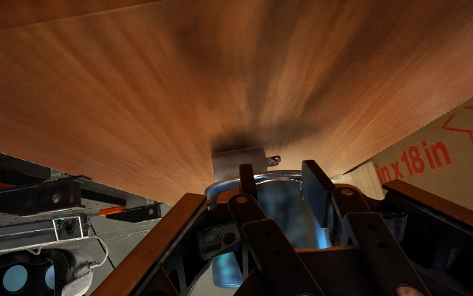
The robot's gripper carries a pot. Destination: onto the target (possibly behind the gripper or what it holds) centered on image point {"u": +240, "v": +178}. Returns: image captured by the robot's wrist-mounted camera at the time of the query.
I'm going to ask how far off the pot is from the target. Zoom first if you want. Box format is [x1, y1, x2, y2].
[180, 60, 370, 250]
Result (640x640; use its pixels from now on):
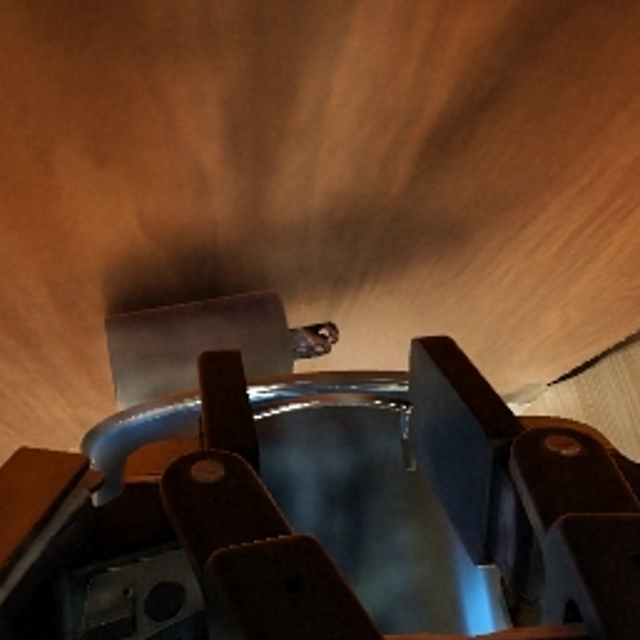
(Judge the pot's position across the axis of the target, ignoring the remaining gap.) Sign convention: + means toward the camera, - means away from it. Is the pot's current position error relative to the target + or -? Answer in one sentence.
The error is +.
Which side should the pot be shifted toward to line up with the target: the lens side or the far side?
the far side
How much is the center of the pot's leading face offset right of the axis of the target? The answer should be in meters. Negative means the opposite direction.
0.018
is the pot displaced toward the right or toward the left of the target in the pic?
toward the right
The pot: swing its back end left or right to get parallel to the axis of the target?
right
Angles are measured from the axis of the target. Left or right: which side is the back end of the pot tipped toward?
Left
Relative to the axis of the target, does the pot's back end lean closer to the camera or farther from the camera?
closer
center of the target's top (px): [204, 397]
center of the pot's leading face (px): [283, 430]
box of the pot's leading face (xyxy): [79, 367, 491, 474]
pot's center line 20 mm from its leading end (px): [293, 515]
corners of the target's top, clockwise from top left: [115, 402], [296, 370], [282, 392], [120, 421]
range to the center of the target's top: 26.5 cm
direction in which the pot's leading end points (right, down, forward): [-0.08, -0.93, 0.37]
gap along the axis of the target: 0.017 m
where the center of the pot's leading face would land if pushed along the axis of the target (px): [269, 363]
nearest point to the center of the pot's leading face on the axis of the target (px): [215, 457]
